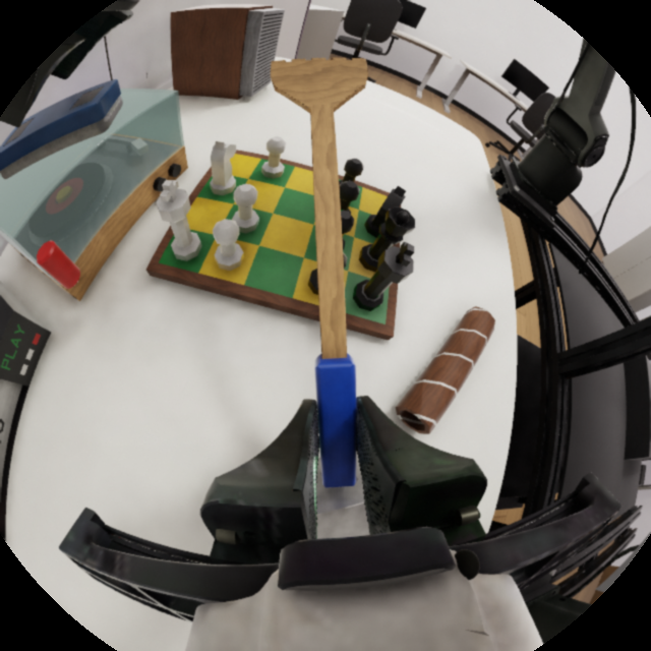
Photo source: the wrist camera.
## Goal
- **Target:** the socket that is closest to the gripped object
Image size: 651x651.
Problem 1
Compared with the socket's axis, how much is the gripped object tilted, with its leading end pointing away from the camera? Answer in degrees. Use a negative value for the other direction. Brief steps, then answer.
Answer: Leading end at (338, 479)
50 mm back along its center line: (335, 391)
If it were straight, that would be at (337, 392)
The difference has a component of 0.9 px further from the camera
At about 0.99 px/mm, that's 0.9 / 0.99 = 0.9 mm
Its tail end leans asin(0.9 / 50) = 1° that way, so its leading end points nearer to the camera
Answer: -1

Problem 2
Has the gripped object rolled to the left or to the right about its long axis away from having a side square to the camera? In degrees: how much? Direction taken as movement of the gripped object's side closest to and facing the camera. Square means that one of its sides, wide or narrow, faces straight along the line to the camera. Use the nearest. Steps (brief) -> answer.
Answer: Across its leading end, its midline runs from (324, 480) to (352, 478)
Square to the camera, that would run from (324, 480) to (352, 479)
So it's rolled about 2° to the right
Answer: Right, 2°

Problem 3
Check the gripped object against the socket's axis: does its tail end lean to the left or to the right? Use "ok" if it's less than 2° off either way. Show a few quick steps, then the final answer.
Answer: Leading end at (338, 479)
50 mm back along its center line: (335, 391)
If it were straight, that would be at (337, 392)
The difference has a component of 1.6 px to the left
At about 2.4 px/mm, that's 1.6 / 2.4 = 0.7 mm
Its tail end leans asin(0.7 / 50) = 1° that way, so its leading end points to the right
Answer: ok

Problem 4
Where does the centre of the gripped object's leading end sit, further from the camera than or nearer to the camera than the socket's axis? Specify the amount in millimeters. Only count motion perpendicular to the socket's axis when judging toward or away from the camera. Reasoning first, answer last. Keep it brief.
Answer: Leading end at (338, 479), socket at (339, 476)
Gap along the axis ≈ 5.1 mm
Pushed straight in, it lands at (339, 486)
Its miss has a component of 10.2 px nearer to the camera
Scale that way ≈ 1.26 px/mm
Offset = 10.2 / 1.26 = 8.1 mm
Answer: Nearer, 8.1 mm

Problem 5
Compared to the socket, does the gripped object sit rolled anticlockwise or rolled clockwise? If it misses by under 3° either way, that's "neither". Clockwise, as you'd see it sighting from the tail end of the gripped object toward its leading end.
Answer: Clockwise
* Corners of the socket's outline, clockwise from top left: (319, 470), (348, 463), (360, 482), (328, 490)
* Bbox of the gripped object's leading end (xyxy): [324, 470, 354, 489]
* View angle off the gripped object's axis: 47°
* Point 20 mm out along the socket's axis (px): (338, 447)
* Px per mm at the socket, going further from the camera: 1.2
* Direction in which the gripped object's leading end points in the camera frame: [0.05, 0.99, 0.16]
